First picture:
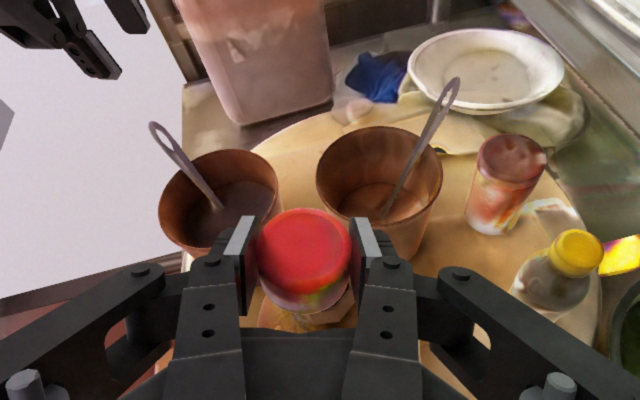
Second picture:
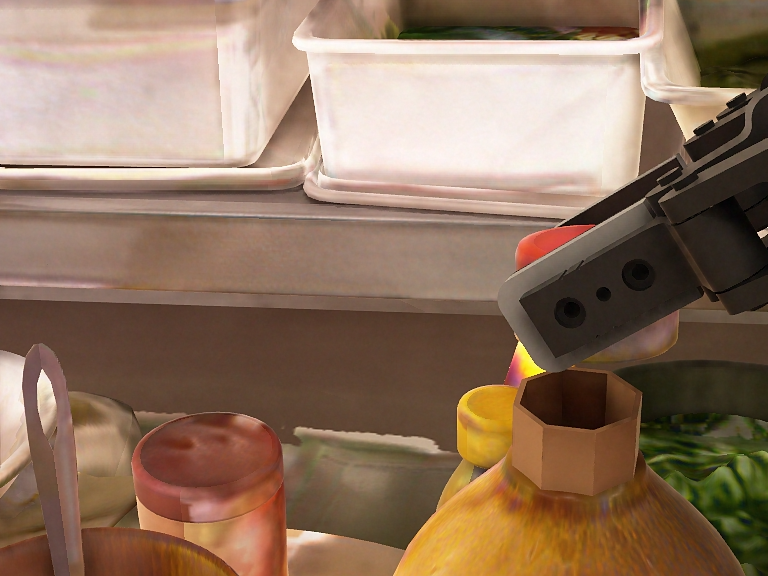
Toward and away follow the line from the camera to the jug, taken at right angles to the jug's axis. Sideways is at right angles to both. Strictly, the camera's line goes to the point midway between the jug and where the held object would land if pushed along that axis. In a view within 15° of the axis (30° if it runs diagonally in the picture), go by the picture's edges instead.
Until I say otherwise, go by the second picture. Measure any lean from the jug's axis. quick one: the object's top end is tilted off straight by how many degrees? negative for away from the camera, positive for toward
-10.2°
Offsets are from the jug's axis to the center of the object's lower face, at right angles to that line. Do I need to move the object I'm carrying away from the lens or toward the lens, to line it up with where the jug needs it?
I need to move it away from the lens.
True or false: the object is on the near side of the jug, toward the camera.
True
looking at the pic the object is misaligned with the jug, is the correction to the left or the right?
to the left
